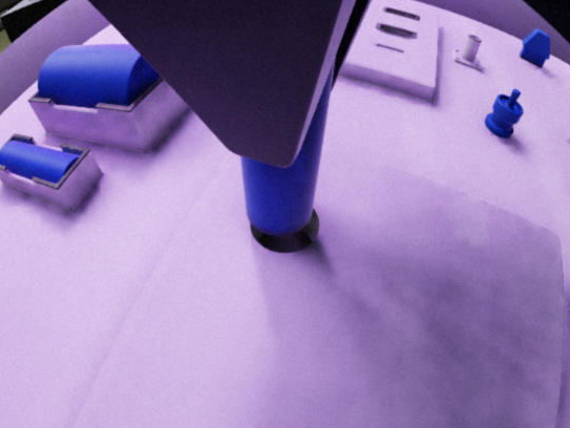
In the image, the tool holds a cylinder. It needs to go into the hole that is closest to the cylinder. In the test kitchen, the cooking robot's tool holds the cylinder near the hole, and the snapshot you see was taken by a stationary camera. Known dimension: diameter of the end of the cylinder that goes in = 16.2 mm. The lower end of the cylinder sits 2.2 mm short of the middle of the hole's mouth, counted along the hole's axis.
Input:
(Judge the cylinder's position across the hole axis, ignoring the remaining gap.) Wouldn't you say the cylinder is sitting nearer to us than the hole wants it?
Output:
No
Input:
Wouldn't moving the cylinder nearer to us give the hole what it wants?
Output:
Yes
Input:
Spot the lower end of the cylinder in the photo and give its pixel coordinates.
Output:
(279, 209)
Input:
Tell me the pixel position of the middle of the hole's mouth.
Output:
(284, 222)
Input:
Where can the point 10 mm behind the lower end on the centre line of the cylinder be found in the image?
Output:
(279, 182)
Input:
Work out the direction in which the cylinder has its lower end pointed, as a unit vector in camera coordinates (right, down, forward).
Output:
[-0.01, 0.47, 0.88]
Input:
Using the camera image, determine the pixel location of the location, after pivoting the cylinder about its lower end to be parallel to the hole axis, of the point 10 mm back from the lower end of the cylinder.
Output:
(278, 182)
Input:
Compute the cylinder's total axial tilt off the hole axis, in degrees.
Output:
1 degree
